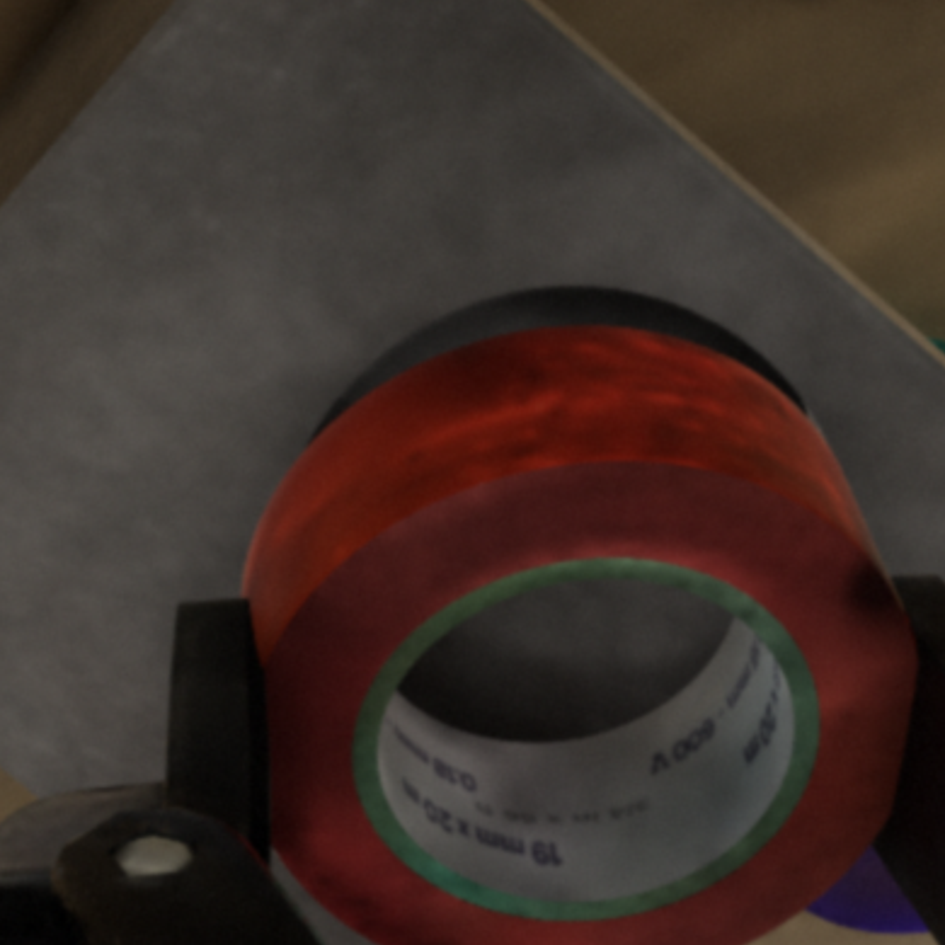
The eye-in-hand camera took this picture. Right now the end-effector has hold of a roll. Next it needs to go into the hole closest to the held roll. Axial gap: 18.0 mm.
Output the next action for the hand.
Swing the roll's tail end 4° left and 13° to the near side, pivoting on its leading end. Move the roll 1.7 mm right and 4.7 mm to the far side. Then slide it straight in.
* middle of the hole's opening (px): (562, 556)
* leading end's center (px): (550, 591)
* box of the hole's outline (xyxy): [280, 285, 849, 812]
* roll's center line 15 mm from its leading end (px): (581, 707)
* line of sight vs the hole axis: 23°
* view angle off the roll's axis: 37°
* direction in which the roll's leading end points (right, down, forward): [-0.04, -0.40, 0.91]
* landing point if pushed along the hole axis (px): (537, 513)
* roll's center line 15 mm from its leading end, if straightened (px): (563, 671)
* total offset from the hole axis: 5.0 mm
